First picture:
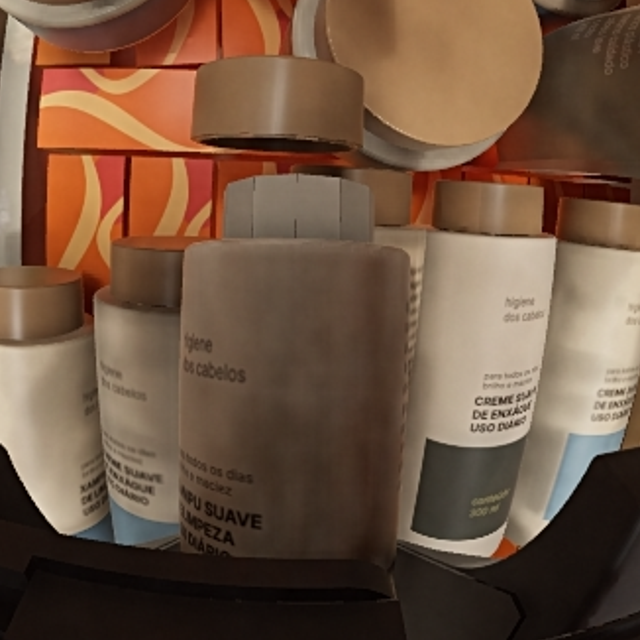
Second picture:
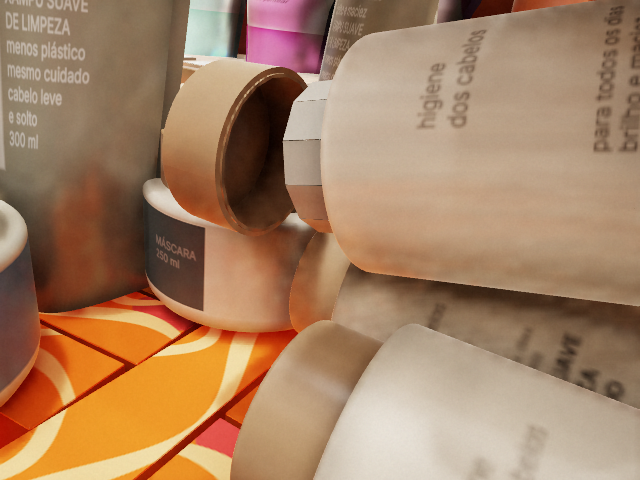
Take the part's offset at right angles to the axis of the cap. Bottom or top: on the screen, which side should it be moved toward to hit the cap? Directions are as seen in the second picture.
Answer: bottom
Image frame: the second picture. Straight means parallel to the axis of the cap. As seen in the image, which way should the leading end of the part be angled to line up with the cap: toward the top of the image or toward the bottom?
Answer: top
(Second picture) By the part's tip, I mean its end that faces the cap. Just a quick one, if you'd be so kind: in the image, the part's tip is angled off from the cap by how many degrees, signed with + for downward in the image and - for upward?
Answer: +12°
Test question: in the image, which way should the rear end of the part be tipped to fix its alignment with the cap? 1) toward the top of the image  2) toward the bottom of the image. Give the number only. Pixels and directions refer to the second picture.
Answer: 2
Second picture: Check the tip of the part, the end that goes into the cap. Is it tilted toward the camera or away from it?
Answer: Away from it
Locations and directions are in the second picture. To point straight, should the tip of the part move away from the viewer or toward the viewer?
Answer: toward
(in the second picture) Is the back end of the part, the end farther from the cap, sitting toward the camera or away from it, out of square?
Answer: Toward the camera
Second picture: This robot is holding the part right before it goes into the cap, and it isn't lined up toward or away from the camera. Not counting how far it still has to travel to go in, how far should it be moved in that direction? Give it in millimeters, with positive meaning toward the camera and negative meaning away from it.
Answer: +5.7 mm
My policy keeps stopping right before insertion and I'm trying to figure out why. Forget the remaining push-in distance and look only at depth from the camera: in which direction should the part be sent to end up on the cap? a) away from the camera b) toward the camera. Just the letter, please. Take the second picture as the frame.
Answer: b
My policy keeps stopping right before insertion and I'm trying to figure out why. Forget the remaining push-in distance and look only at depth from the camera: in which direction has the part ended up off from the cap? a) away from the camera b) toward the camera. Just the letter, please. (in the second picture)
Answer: a
